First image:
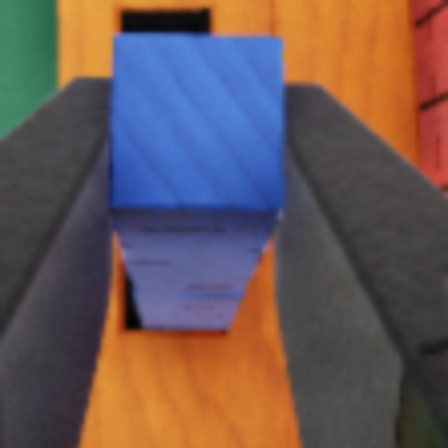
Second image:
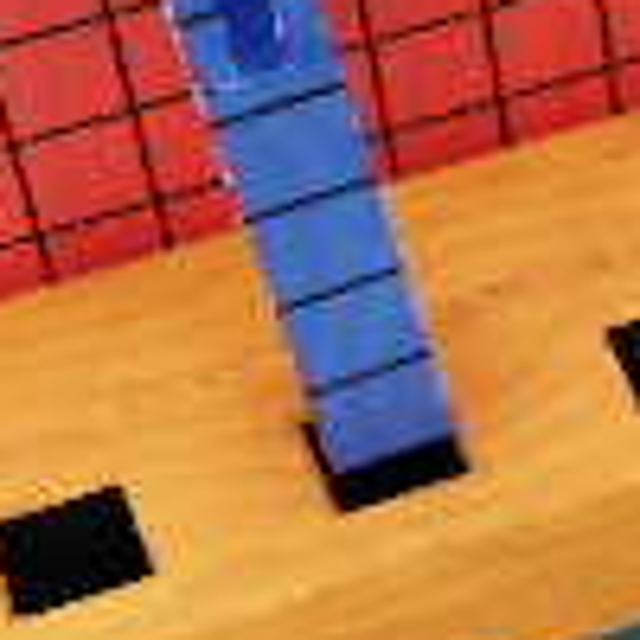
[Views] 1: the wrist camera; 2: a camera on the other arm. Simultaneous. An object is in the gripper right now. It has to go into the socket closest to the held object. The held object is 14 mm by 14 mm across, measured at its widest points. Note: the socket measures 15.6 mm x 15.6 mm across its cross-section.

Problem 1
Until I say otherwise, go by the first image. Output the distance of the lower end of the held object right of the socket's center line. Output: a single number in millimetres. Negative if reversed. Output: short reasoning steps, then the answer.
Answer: Leading end at (186, 282), socket at (172, 280)
Gap along the axis ≈ 3.3 mm
Pushed straight in, it lands at (184, 282)
Its miss has a component of 12.9 px right
Scale that way ≈ 6.2 px/mm
Offset = 12.9 / 6.2 = 2.1 mm
=> 2.1
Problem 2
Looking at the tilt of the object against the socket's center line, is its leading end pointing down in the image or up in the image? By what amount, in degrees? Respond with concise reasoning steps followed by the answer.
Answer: Leading end at (186, 282)
50 mm back along its center line: (188, 246)
If it were straight, that would be at (213, 279)
The difference has a component of 33.4 px up in the image
At about 7.98 px/mm, that's 33.4 / 7.98 = 4.2 mm
Its tail end leans asin(4.2 / 50) = 5° that way, so its leading end points down in the image
=> down, 5°
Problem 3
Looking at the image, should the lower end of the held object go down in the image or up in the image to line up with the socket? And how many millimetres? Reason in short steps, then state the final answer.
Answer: Leading end at (186, 282), socket at (172, 280)
Gap along the axis ≈ 3.3 mm
Pushed straight in, it lands at (184, 282)
Its miss has a component of 2.1 px down in the image
Scale that way ≈ 6.5 px/mm
Offset = 2.1 / 6.5 = 0.3 mm
=> up, 0.3 mm
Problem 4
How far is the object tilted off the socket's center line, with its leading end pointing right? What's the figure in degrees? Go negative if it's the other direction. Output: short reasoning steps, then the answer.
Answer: Leading end at (186, 282)
50 mm back along its center line: (188, 246)
If it were straight, that would be at (213, 279)
The difference has a component of 24.5 px left
At about 7.63 px/mm, that's 24.5 / 7.63 = 3.2 mm
Its tail end leans asin(3.2 / 50) = 4° that way, so its leading end points right
=> 4
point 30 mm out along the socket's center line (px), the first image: (185, 278)
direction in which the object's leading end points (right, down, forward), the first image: [0.02, 0.35, 0.94]
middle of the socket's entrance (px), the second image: (384, 443)
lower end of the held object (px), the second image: (377, 409)
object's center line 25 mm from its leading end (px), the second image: (327, 263)
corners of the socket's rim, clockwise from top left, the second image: (292, 418), (431, 374), (477, 468), (335, 514)
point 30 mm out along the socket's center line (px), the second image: (342, 248)
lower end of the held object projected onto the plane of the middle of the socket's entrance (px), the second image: (381, 430)
